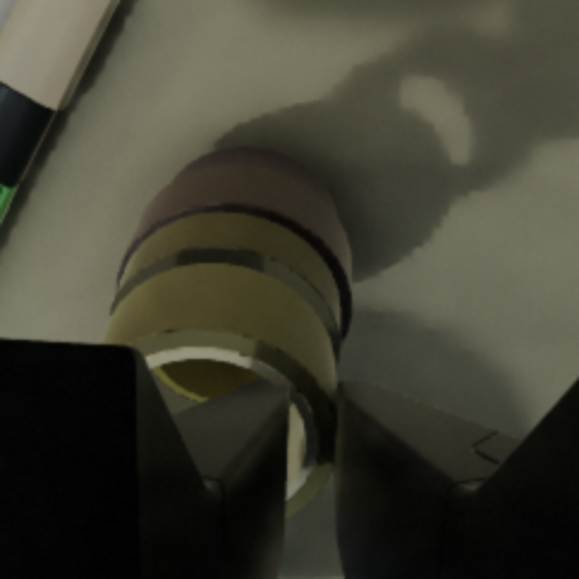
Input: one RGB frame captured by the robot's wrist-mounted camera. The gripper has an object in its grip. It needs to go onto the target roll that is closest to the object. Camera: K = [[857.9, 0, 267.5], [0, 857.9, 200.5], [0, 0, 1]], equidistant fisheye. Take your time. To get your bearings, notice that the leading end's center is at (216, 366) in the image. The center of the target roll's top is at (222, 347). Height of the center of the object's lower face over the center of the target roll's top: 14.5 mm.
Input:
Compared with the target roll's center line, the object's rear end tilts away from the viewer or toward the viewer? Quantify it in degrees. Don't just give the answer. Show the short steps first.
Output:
Leading end at (216, 366)
10 mm back along its center line: (210, 407)
If it were straight, that would be at (208, 414)
The difference has a component of 6.5 px toward the viewer
At about 5.48 px/mm, that's 6.5 / 5.48 = 1.2 mm
Its rear end leans asin(1.2 / 10) = 7° that way, so its leading end points away from the viewer
=> Toward, 7 deg

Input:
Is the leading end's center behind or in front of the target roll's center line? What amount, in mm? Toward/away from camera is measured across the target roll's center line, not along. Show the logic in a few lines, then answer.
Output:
Leading end at (216, 366), target roll at (222, 347)
Gap along the axis ≈ 14.5 mm
Pushed straight on, it lands at (227, 307)
Its miss has a component of 40.2 px toward the viewer
Scale that way ≈ 5.01 px/mm
Offset = 40.2 / 5.01 = 8.0 mm
=> In front, 8.0 mm

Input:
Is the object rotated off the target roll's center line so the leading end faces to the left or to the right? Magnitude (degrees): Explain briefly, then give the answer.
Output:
Leading end at (216, 366)
10 mm back along its center line: (210, 407)
If it were straight, that would be at (208, 414)
The difference has a component of 1.2 px to the right
At about 7.58 px/mm, that's 1.2 / 7.58 = 0.2 mm
Its rear end leans asin(0.2 / 10) = 1° that way, so its leading end points to the left
=> Left, 1 deg
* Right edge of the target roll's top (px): (338, 367)
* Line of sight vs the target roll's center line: 39 deg
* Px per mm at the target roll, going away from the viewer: 4.8
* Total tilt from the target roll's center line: 7 deg
